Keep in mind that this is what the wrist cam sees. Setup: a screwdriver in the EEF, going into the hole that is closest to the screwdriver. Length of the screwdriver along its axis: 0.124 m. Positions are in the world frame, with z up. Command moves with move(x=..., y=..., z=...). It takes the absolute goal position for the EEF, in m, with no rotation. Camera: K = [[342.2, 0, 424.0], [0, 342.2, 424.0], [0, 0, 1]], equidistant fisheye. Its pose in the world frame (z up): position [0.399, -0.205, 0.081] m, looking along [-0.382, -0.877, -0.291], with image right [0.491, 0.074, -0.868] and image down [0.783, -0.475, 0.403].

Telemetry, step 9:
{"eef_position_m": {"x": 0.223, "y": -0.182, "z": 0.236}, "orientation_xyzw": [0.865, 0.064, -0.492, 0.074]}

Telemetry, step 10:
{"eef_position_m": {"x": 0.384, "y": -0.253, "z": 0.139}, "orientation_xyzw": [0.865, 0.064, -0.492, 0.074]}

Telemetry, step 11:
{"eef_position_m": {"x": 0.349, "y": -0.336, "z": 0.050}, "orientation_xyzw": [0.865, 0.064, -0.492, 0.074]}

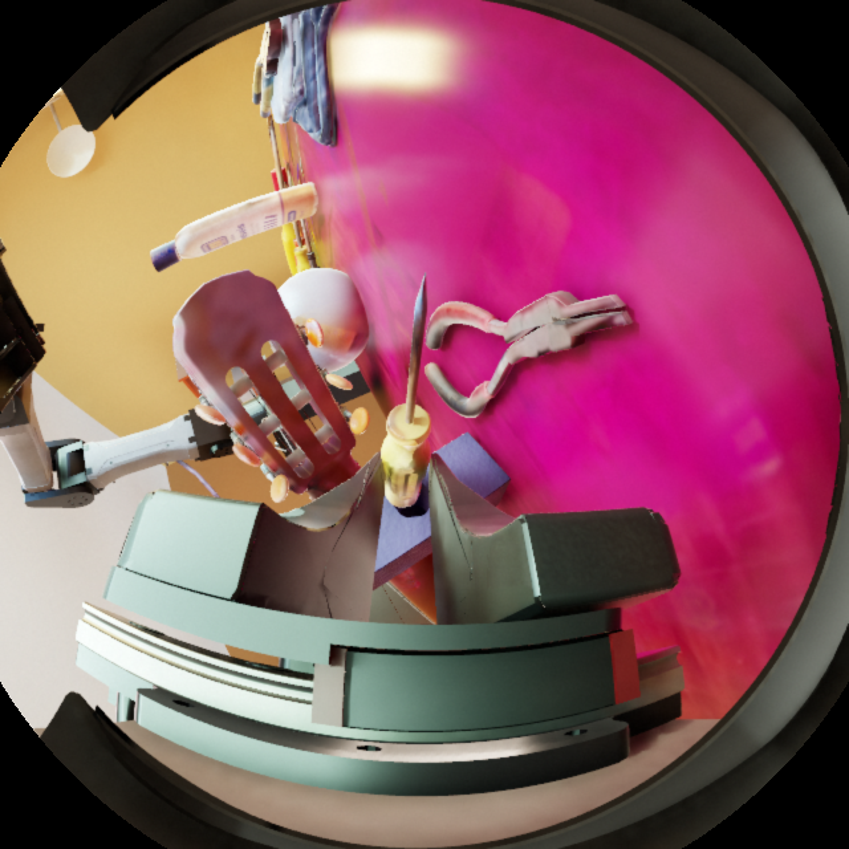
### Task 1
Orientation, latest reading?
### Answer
[0.865, 0.064, -0.492, 0.074]

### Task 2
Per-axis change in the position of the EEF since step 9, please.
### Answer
{"x": 0.126, "y": -0.154, "z": -0.186}

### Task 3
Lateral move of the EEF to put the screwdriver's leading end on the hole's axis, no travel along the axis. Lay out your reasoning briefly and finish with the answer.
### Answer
Now at {"x": 0.349, "y": -0.336, "z": 0.050}
Move by {"x": 0.005, "y": 0.001, "z": -0.003}
x: 0.349 + 0.005 = 0.354
y: -0.336 + 0.001 = -0.335
z: 0.050 - 0.003 = 0.047
=> move(x=0.354, y=-0.335, z=0.047)
